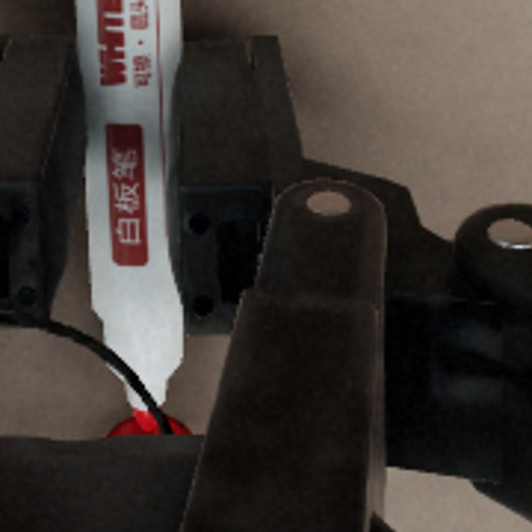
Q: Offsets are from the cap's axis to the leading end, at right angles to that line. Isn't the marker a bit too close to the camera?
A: No

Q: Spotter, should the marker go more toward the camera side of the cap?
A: Yes
